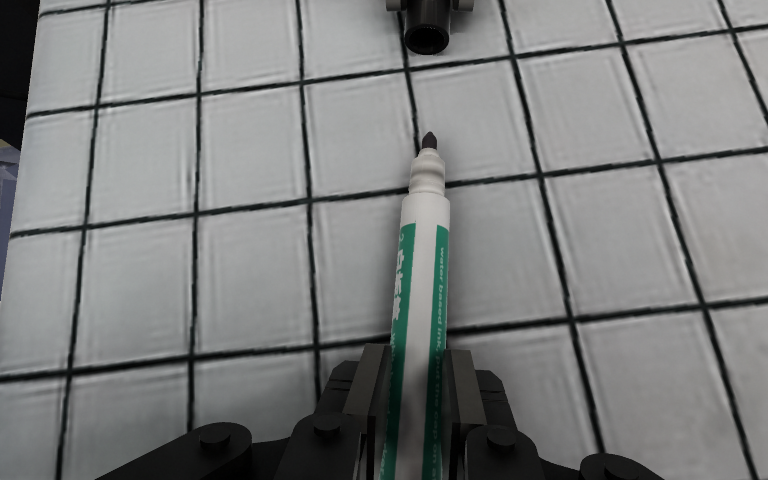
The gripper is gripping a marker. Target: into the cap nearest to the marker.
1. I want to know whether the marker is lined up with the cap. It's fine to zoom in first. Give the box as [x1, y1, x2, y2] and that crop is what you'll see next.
[260, 0, 540, 280]
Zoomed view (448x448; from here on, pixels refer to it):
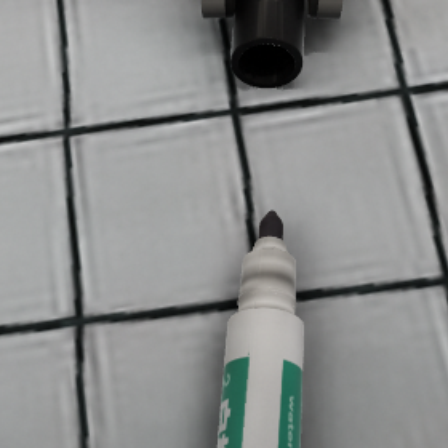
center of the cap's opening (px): (266, 64)
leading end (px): (272, 211)
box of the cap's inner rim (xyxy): [238, 44, 294, 83]
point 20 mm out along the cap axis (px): (261, 143)
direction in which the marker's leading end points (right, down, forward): [0.08, -0.93, 0.37]
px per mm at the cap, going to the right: 4.6
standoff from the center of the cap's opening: 34.2 mm
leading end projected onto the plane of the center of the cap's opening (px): (279, 75)
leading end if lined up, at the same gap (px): (258, 202)
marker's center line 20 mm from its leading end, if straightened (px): (267, 300)

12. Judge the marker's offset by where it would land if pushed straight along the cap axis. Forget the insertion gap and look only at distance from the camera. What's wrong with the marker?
Too far from the camera.

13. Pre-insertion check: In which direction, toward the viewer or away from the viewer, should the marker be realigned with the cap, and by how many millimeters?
Toward the viewer, 3.1 mm

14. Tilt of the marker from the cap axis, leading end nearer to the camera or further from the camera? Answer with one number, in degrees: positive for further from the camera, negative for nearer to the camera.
3

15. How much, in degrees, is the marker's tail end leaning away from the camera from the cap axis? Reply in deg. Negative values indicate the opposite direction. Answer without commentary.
-3
